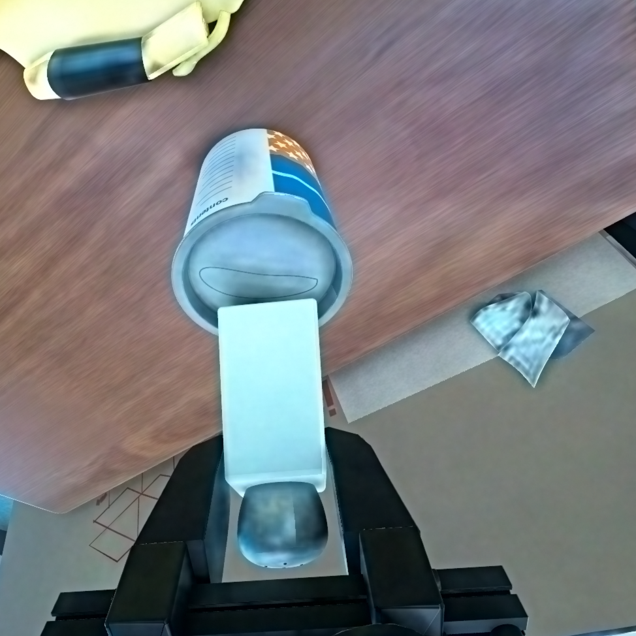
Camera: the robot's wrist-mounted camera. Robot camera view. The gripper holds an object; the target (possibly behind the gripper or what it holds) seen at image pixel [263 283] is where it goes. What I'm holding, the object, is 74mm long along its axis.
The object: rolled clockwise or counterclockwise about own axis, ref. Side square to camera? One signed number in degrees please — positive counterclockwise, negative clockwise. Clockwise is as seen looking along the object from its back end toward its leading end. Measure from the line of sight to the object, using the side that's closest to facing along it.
4
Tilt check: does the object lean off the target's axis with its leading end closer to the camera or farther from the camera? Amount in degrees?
14° closer
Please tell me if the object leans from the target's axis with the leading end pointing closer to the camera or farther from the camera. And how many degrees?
14° closer
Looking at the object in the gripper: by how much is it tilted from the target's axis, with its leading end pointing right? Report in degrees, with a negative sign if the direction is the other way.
0
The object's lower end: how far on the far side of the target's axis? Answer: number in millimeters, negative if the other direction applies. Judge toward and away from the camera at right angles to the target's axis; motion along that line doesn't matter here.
17
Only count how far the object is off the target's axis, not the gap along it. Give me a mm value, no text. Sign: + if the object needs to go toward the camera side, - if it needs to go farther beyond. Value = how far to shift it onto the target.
17
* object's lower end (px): (271, 326)
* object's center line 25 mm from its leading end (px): (274, 390)
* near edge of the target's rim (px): (259, 214)
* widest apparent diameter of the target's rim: 160 px
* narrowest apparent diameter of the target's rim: 123 px
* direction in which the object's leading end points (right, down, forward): [-0.05, -0.78, 0.62]
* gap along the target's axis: 5 mm
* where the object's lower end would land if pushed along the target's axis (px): (270, 317)
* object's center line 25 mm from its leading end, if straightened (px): (274, 380)
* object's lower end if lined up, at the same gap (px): (263, 292)
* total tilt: 14°
